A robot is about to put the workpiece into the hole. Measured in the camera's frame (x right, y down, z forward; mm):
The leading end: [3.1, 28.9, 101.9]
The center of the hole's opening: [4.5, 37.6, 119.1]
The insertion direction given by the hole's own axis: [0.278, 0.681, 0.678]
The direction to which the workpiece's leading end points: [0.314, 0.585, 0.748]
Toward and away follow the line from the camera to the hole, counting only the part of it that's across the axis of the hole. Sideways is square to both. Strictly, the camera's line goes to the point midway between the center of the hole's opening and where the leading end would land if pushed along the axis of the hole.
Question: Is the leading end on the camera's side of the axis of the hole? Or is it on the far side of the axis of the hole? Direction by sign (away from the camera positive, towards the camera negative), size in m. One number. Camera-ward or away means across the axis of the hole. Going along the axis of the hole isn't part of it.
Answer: -0.0071

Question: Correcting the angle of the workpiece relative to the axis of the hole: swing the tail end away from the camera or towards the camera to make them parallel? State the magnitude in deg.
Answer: away, 5 degrees

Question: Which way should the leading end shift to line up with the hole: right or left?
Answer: left

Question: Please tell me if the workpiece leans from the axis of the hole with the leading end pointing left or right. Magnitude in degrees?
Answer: right, 5 degrees
